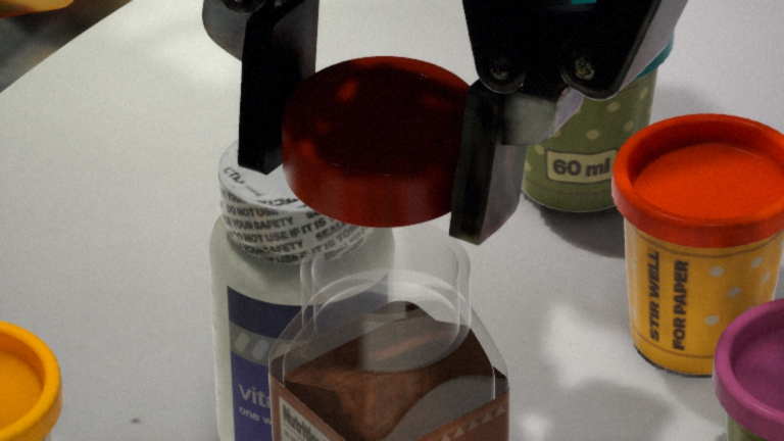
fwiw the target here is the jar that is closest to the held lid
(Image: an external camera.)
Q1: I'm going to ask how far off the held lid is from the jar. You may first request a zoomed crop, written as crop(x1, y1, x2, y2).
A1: crop(160, 60, 540, 440)
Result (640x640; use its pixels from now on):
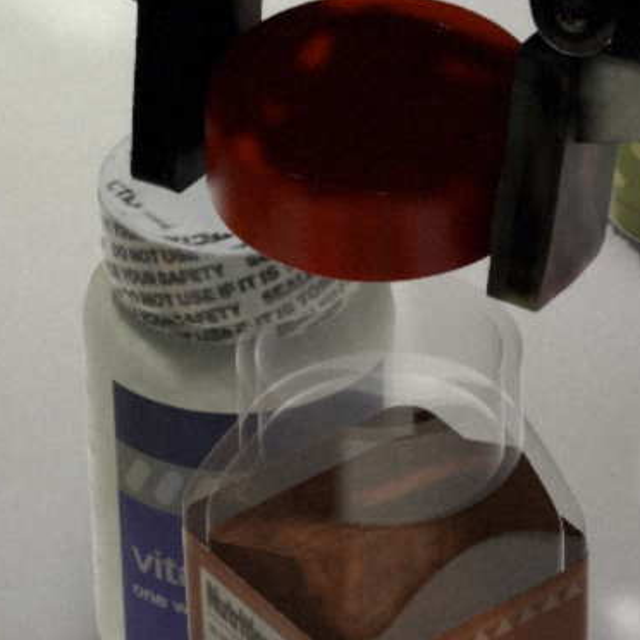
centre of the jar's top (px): [379, 348]
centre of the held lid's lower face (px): [377, 175]
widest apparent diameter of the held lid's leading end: 342 px
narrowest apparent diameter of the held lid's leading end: 212 px
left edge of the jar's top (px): [234, 353]
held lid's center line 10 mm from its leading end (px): [377, 114]
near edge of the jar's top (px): [381, 439]
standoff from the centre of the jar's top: 28.6 mm
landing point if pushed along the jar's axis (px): [382, 350]
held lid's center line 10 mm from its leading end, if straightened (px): [375, 111]

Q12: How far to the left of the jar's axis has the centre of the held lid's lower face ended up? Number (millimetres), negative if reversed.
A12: -0.4

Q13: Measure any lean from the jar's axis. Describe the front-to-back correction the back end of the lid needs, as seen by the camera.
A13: Leaning away from the camera

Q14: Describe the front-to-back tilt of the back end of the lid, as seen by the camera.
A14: Leaning toward the camera

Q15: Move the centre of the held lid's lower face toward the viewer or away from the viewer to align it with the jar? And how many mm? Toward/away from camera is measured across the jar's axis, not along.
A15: away, 0.3 mm

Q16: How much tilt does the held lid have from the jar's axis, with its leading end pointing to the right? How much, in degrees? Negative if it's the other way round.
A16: -1

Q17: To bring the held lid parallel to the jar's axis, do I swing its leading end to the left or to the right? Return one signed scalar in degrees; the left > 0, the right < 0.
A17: -1
